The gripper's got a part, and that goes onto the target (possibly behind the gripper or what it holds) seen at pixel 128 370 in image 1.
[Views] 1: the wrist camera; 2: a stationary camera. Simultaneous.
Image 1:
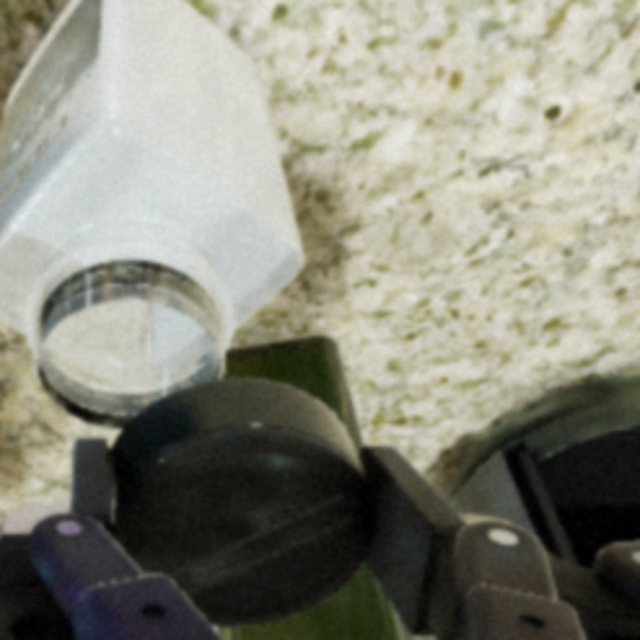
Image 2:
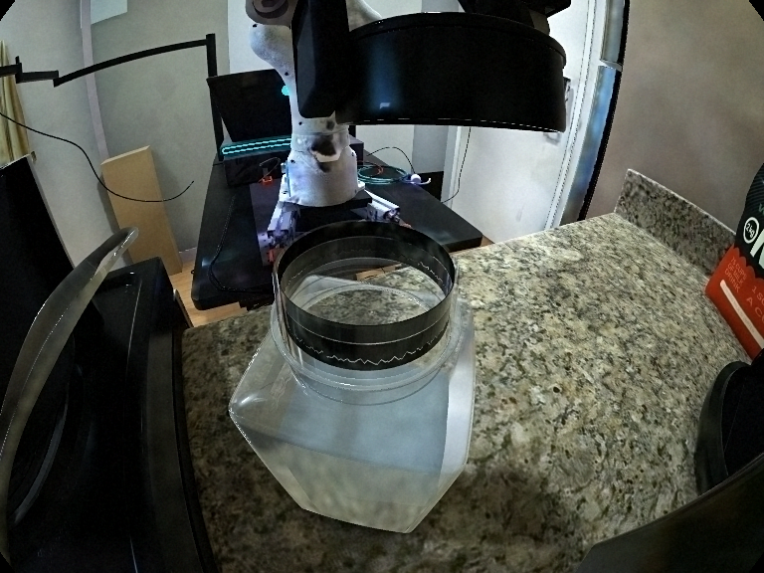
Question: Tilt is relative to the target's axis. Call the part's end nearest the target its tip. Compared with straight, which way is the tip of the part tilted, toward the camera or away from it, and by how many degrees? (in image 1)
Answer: Away from the camera, 11°
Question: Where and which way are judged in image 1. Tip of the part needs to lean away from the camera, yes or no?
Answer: No
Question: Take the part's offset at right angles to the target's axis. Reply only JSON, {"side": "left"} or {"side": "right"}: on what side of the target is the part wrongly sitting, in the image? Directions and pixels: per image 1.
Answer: {"side": "right"}
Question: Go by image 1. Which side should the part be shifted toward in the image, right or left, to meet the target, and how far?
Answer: Left, 21.9 mm
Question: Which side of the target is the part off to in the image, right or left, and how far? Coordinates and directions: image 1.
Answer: Right, 21.9 mm
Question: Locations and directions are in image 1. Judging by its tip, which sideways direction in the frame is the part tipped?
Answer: Left
